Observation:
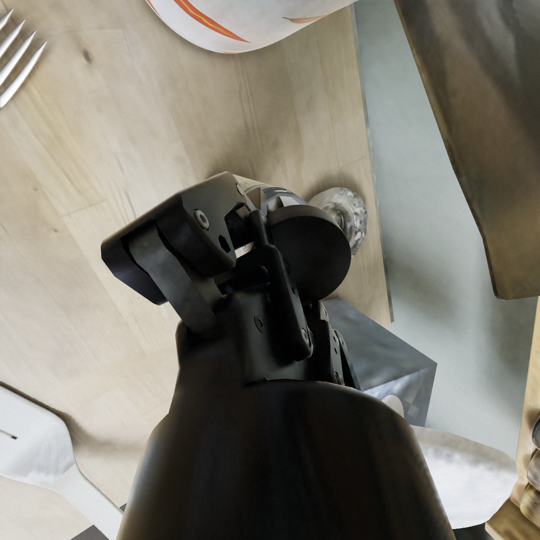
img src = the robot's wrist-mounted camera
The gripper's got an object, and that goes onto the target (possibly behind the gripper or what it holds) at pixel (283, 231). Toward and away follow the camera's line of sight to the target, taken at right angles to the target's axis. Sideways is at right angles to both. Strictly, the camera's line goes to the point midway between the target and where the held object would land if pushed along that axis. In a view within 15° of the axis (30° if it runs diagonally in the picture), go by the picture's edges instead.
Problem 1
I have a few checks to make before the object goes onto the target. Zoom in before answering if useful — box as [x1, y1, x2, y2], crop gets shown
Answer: [180, 130, 390, 340]
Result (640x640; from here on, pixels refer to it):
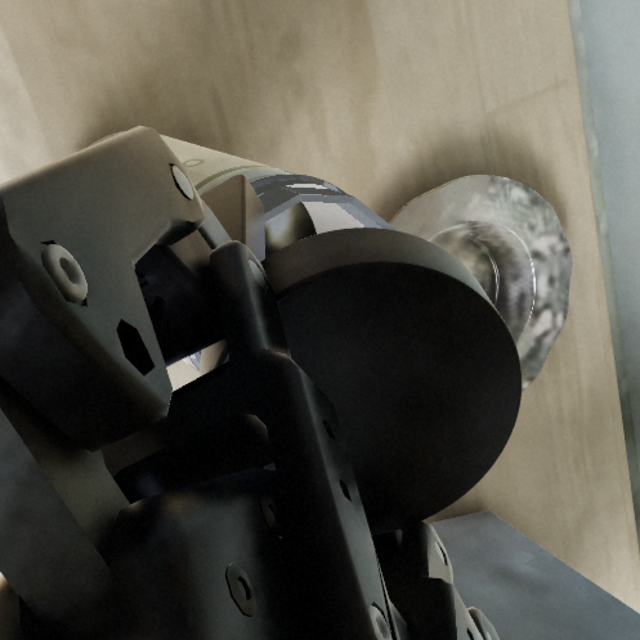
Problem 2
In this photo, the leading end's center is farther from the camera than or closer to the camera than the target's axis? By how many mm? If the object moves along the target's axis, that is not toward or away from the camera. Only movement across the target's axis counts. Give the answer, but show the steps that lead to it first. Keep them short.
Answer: Leading end at (349, 369), target at (315, 308)
Gap along the axis ≈ 28.4 mm
Pushed straight on, it lands at (275, 326)
Its miss has a component of 26.4 px closer to the camera
Scale that way ≈ 4.47 px/mm
Offset = 26.4 / 4.47 = 5.9 mm
So: closer, 5.9 mm
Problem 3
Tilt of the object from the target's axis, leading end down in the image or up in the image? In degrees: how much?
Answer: up, 19°
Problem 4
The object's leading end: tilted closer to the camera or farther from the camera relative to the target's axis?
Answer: farther
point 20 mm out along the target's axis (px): (368, 335)
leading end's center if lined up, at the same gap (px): (394, 348)
